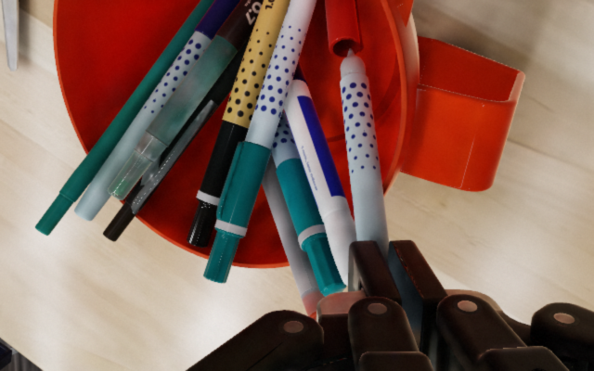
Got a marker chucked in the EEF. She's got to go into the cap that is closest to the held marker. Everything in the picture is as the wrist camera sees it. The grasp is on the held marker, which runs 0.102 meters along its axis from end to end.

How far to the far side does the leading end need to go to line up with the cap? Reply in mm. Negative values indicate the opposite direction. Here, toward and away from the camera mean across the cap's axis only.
0.2
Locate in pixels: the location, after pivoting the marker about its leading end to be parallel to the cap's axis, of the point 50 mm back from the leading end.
(364, 168)
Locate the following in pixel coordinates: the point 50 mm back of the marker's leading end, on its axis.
(364, 168)
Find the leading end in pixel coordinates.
(350, 49)
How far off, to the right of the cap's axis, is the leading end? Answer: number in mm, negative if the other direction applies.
1.7
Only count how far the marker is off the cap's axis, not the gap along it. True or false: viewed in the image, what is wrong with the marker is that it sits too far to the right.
True
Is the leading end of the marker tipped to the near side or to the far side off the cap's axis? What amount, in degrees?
far side, 0.3 degrees
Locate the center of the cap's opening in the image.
(345, 48)
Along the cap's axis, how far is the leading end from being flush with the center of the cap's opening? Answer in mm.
0.9 mm
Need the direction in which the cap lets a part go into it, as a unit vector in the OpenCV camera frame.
[-0.05, -0.88, 0.47]
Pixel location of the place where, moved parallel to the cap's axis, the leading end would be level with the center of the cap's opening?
(350, 47)
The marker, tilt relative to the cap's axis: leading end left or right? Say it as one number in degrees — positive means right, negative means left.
-0.1
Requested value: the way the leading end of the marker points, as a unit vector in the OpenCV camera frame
[-0.05, -0.88, 0.48]
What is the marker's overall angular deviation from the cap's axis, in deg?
0.3 degrees
